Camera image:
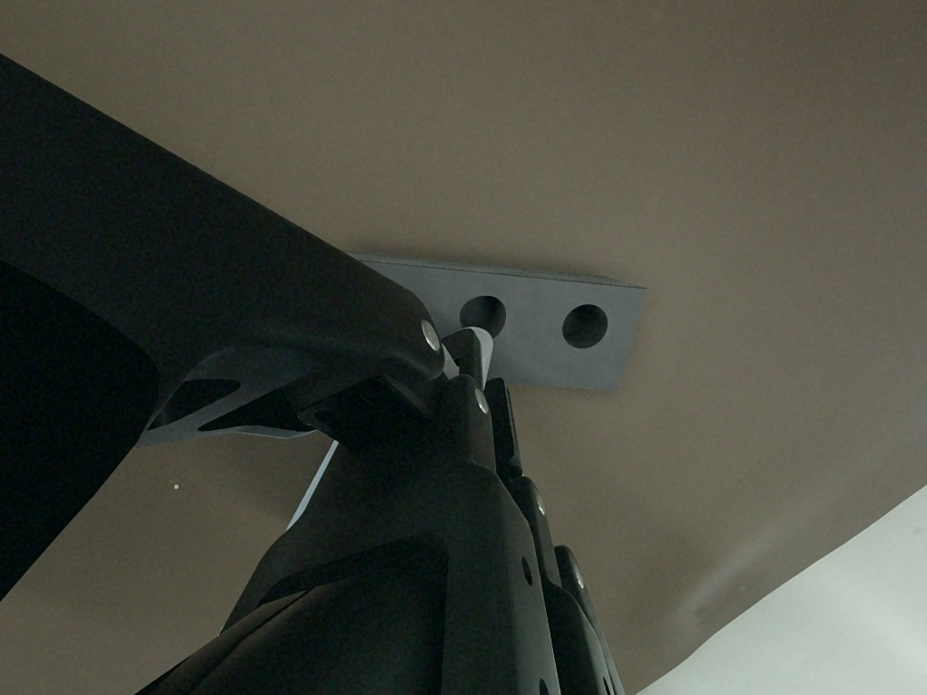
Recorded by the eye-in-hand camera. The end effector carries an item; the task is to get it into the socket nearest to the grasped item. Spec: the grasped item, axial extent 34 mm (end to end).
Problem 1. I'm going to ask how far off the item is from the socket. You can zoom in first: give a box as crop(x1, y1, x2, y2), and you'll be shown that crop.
crop(370, 250, 540, 420)
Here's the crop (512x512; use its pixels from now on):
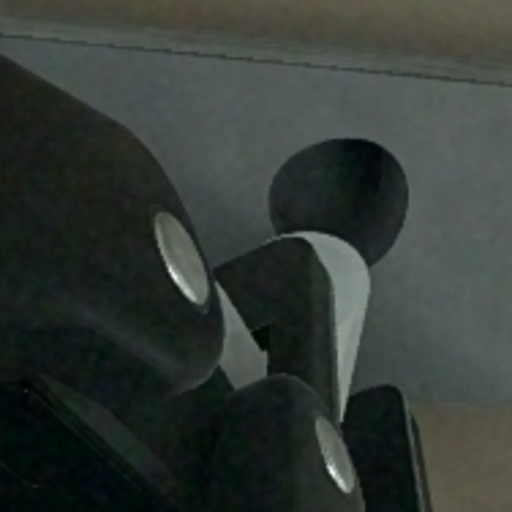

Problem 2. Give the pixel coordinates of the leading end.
(307, 287)

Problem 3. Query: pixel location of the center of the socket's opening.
(339, 206)

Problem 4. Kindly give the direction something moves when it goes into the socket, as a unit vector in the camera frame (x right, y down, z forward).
[-0.06, -0.33, 0.94]

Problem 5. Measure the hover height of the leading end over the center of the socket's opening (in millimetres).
3.4 mm

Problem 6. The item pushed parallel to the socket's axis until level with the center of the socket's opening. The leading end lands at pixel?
(305, 278)

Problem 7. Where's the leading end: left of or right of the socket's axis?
left

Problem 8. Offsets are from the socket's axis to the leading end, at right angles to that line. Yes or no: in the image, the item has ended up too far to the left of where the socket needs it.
Yes

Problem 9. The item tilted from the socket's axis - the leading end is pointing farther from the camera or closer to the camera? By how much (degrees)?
closer, 5°

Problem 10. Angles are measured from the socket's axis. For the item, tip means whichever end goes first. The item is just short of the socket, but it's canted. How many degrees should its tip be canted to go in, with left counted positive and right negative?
+15°

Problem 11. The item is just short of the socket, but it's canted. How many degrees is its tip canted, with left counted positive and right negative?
-15°

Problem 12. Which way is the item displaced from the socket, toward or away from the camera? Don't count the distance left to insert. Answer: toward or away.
away

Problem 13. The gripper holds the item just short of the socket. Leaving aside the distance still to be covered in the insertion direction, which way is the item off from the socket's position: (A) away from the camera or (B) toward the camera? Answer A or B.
A
